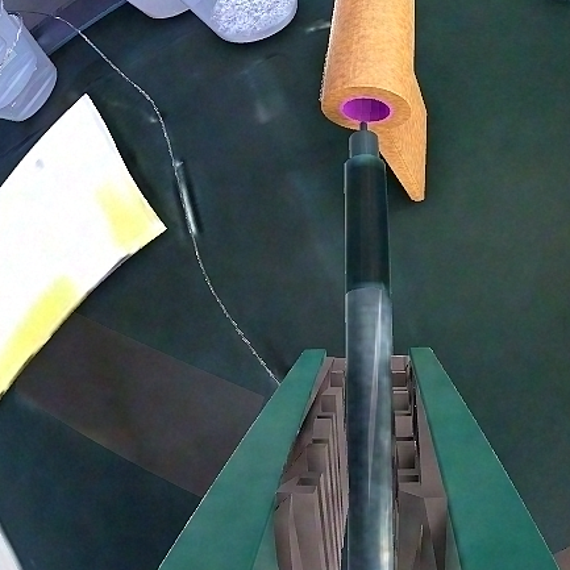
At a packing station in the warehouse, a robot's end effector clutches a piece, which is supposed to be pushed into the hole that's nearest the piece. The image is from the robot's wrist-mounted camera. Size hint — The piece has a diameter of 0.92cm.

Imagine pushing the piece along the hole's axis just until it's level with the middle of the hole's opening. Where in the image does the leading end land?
(364, 110)
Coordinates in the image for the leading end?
(363, 122)
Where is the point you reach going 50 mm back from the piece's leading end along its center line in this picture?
(368, 318)
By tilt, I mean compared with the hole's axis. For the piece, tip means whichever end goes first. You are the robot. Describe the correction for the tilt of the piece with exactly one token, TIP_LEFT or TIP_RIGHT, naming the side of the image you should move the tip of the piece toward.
TIP_RIGHT
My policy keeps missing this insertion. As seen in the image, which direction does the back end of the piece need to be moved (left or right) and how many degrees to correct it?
Left, 5 degrees
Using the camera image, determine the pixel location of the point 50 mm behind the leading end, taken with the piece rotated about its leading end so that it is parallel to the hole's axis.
(347, 325)
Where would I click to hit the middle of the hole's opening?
(366, 110)
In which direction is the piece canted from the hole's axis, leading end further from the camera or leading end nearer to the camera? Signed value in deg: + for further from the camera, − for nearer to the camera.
12
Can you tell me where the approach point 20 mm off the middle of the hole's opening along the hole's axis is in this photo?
(360, 182)
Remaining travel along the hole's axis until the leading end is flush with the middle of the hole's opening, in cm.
0.4 cm
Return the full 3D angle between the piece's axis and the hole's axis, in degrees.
13 deg
